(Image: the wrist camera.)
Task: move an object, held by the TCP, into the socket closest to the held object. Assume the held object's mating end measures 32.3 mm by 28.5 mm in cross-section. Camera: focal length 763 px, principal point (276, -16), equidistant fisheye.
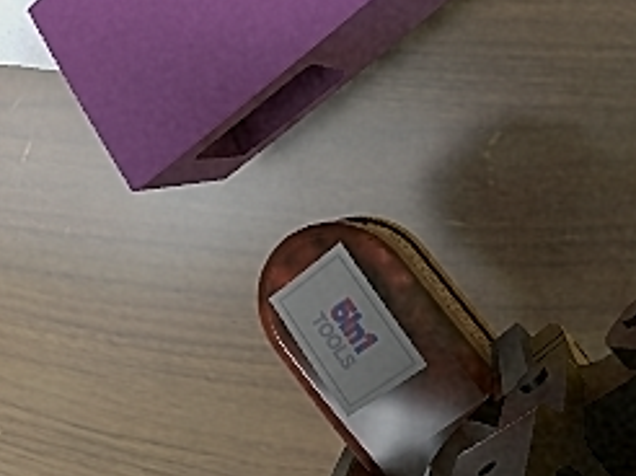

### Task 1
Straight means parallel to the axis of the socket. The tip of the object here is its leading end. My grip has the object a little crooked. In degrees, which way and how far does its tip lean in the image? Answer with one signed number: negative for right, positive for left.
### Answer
3°

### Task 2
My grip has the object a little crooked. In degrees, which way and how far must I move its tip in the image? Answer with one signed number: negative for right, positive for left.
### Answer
-3°

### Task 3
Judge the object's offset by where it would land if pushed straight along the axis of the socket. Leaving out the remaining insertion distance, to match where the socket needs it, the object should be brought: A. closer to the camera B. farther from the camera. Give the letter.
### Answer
B

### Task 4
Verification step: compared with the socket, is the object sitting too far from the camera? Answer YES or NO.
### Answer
NO

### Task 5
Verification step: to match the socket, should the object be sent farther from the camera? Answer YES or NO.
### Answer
YES

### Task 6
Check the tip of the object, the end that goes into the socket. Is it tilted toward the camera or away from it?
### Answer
Away from it

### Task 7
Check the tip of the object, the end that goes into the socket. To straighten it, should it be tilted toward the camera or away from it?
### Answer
Toward the camera

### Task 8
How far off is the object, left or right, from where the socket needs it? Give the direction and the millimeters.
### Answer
9.8 mm left

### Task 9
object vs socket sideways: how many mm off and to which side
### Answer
9.8 mm, left
